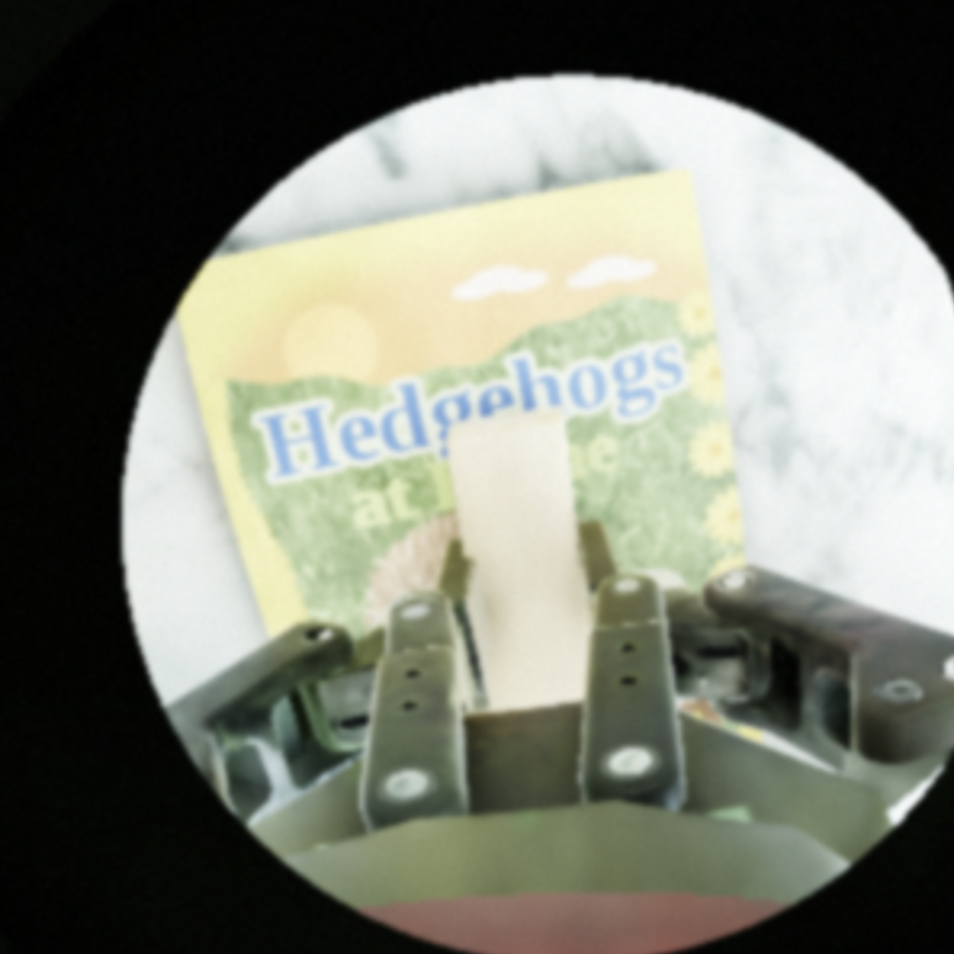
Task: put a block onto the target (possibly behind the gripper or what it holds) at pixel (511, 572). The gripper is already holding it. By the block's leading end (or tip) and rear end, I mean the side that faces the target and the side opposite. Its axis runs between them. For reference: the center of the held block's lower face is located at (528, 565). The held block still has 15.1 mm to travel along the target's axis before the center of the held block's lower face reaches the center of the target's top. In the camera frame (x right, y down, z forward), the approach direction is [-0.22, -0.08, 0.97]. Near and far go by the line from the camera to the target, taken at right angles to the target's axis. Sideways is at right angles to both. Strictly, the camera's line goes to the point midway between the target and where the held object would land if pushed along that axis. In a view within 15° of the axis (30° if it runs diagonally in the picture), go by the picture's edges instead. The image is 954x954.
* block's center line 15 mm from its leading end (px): (528, 592)
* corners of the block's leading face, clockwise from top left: (452, 419), (561, 405), (596, 691), (498, 702)
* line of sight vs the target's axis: 26.0°
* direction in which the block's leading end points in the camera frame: [-0.01, -0.09, 1.00]
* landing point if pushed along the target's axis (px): (515, 542)

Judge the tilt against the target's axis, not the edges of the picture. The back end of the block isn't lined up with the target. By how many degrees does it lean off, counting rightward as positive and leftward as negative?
-10.9°

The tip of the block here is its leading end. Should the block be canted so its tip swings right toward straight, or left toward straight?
Left

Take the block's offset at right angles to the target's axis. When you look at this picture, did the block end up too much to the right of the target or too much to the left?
right

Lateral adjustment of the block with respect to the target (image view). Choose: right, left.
Left

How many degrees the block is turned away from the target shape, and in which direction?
3.6° clockwise

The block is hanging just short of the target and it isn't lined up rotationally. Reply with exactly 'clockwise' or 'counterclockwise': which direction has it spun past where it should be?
clockwise

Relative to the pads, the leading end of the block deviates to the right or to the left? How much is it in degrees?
right, 0.3°

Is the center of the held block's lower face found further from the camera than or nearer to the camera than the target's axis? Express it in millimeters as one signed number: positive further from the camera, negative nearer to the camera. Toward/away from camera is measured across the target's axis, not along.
-7

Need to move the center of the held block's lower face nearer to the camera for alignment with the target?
no
